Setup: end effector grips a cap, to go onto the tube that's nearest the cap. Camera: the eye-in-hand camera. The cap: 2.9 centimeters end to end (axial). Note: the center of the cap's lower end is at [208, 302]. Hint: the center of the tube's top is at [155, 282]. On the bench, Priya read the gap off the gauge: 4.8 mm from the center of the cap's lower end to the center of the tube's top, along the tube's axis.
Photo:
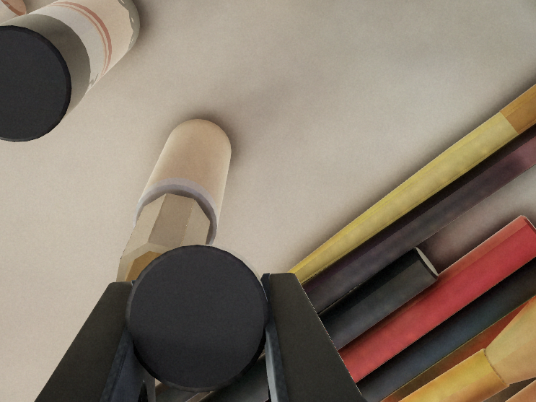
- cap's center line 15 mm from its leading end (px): [203, 309]
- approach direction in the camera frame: [0.10, -0.25, 0.96]
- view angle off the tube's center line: 26°
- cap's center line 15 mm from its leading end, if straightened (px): [200, 350]
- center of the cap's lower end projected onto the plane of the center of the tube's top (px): [211, 289]
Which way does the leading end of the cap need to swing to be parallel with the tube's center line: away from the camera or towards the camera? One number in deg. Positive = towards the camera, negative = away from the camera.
22
